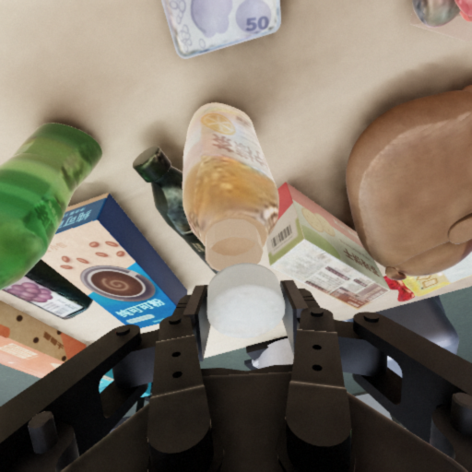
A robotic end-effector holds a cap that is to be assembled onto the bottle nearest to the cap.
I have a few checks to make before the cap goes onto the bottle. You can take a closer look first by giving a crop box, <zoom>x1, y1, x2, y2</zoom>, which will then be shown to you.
<zoom>200, 190, 340, 330</zoom>
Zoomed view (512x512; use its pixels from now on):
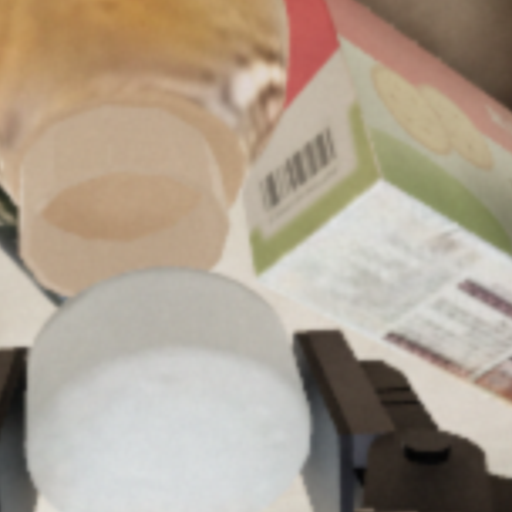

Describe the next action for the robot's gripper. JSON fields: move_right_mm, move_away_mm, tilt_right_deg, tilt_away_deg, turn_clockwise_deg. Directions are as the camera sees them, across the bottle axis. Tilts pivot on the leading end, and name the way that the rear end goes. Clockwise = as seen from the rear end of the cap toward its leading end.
{"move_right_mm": -3.2, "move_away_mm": -6.1, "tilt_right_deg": -1, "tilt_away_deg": 10, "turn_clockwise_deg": 0}
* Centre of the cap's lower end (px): [158, 366]
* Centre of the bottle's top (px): [124, 241]
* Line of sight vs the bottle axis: 48°
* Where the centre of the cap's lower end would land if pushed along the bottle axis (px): [147, 265]
